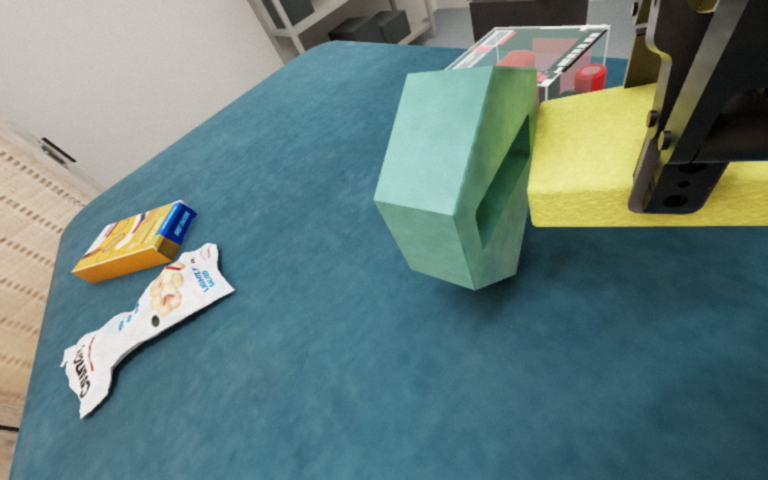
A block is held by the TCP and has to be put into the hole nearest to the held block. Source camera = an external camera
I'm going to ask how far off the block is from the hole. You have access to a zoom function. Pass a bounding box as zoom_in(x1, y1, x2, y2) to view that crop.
zoom_in(370, 10, 700, 340)
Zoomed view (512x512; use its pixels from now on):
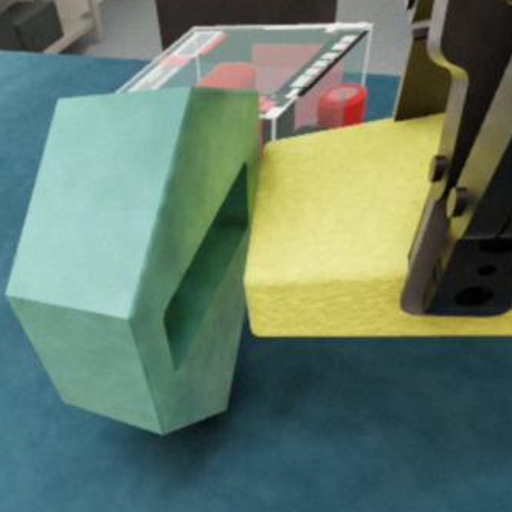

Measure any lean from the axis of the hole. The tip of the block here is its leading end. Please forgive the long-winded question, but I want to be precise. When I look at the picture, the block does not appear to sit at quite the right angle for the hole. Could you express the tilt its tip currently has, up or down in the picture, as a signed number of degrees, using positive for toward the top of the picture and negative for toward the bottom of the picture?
-11°

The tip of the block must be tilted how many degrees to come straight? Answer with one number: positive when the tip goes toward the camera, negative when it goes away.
-6°

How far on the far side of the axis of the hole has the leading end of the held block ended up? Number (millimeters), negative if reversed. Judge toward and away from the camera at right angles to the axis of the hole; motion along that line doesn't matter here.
16.0

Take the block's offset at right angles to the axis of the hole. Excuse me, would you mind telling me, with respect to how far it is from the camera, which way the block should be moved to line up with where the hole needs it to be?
Nearer the camera
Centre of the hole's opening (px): x=211, y=263
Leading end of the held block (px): x=257, y=234
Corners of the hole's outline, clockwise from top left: x=246, y=157, x=248, y=225, x=175, y=375, x=162, y=315
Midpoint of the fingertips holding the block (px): x=438, y=213
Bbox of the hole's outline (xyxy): [162, 157, 248, 375]
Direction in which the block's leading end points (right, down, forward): [-0.85, -0.02, 0.53]
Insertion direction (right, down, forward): [-0.79, -0.22, 0.57]
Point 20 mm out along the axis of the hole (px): x=278, y=271
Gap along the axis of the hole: 8.2 mm
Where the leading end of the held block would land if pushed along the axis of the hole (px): x=231, y=232
